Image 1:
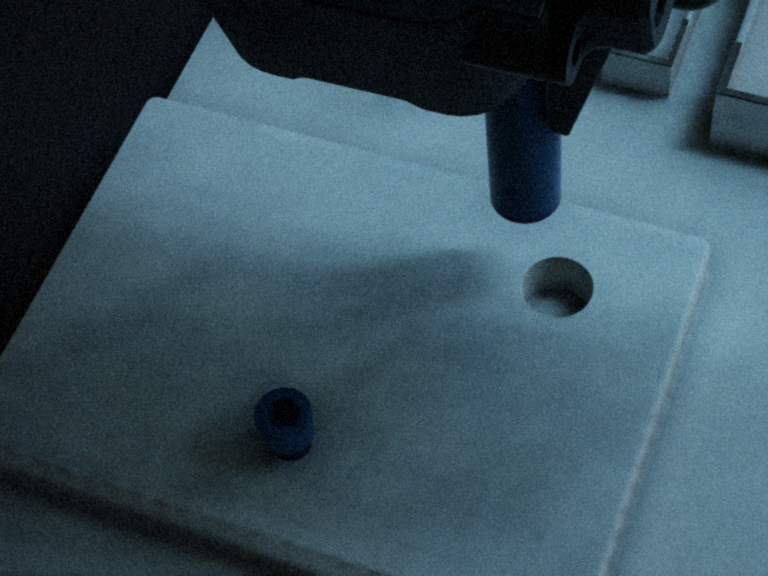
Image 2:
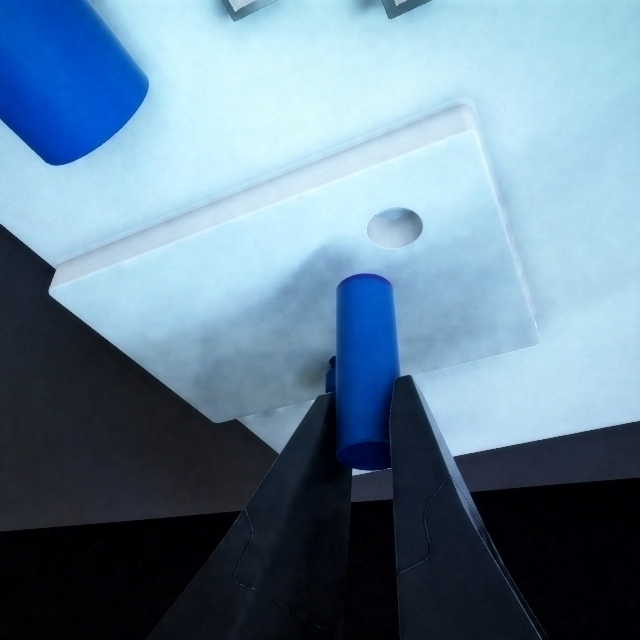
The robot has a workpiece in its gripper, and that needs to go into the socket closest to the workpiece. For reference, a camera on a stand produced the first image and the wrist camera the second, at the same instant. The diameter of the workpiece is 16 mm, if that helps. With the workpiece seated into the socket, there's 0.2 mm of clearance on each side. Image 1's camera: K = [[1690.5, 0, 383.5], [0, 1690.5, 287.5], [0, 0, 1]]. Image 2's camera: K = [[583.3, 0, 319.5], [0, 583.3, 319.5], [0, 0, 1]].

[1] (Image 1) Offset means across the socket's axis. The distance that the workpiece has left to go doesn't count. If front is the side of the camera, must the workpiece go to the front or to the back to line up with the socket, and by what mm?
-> To the front, 8 mm.
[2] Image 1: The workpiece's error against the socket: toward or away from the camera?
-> Away
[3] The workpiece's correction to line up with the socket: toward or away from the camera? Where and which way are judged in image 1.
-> Toward
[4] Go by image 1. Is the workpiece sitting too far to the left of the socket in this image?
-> Yes
